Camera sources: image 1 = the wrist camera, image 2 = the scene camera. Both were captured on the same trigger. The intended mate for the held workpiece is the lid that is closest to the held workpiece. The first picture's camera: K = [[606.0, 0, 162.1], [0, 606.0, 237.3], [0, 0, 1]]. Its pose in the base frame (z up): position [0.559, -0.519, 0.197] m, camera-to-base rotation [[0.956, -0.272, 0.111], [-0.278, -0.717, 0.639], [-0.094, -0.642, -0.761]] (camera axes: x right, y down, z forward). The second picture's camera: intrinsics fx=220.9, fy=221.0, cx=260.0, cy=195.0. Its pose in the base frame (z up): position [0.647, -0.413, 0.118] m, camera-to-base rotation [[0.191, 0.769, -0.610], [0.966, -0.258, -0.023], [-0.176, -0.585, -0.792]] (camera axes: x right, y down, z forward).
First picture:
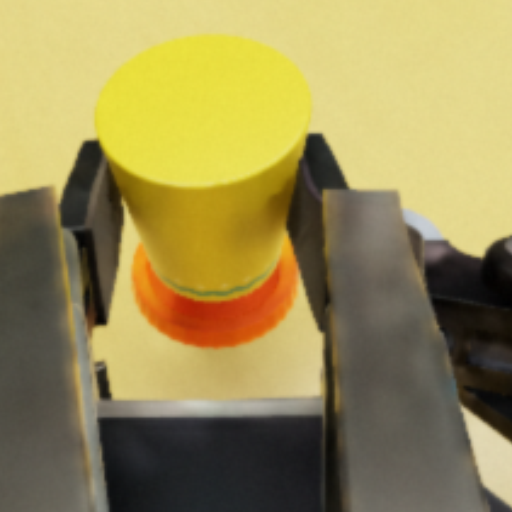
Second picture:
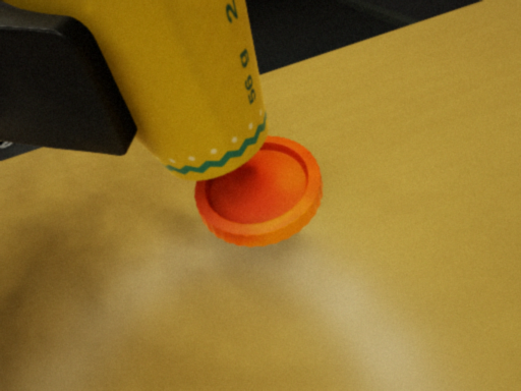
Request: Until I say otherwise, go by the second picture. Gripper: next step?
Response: Swing the held workpiece's top 4 deg to the right and 4 deg nearer to the camera, pivoting on its bottom. Move the held workpiece 0.82 cm to the right and 0.31 cm nearer to the camera. Then slide it straight in.
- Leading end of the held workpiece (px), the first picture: [213, 243]
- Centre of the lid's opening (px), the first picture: [213, 261]
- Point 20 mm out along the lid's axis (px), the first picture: [211, 215]
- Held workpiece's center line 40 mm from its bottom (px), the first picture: [203, 135]
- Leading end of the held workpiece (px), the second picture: [216, 140]
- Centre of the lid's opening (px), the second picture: [254, 177]
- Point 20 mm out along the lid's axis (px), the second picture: [242, 134]
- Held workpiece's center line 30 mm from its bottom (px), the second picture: [157, 29]
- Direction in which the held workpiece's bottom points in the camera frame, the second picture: [0.27, 0.60, 0.75]
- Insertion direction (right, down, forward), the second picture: [0.18, 0.58, 0.79]
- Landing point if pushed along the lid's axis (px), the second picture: [232, 178]
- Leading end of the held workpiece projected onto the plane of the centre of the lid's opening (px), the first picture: [215, 286]
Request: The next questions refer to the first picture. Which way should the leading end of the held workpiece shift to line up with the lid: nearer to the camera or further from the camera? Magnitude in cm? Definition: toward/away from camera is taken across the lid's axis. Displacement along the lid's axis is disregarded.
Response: Further, 0.87 cm
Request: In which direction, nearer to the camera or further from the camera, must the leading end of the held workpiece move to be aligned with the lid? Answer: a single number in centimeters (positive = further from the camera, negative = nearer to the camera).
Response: 0.87
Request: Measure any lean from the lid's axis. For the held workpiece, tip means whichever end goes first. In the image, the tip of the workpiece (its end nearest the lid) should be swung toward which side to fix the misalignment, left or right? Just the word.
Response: left
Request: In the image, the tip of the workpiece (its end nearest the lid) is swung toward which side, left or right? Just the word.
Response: right
